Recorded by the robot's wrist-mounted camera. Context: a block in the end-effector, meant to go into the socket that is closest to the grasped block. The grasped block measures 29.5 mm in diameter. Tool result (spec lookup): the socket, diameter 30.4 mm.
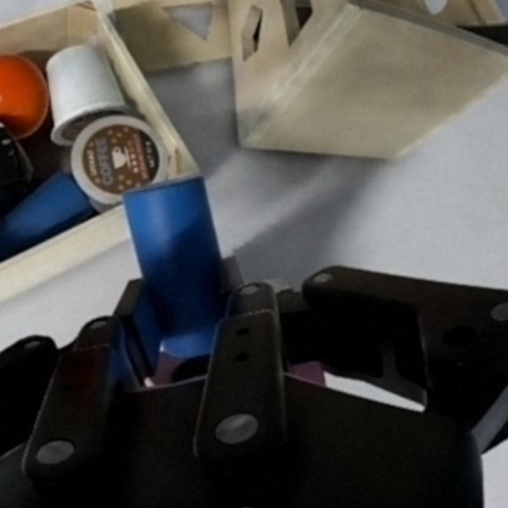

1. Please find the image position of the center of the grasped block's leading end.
(200, 338)

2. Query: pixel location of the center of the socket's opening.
(210, 370)

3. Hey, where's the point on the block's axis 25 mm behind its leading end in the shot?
(184, 278)

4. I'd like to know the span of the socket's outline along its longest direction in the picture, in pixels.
78

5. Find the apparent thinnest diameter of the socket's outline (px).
37

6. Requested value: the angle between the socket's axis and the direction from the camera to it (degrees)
60

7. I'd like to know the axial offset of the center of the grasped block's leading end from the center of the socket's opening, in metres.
0.0159

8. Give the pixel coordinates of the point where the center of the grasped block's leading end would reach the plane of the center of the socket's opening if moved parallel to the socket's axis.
(210, 372)

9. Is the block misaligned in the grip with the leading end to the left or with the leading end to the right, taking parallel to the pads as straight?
Left

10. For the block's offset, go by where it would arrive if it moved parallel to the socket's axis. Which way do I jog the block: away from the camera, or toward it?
away

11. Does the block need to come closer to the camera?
No.
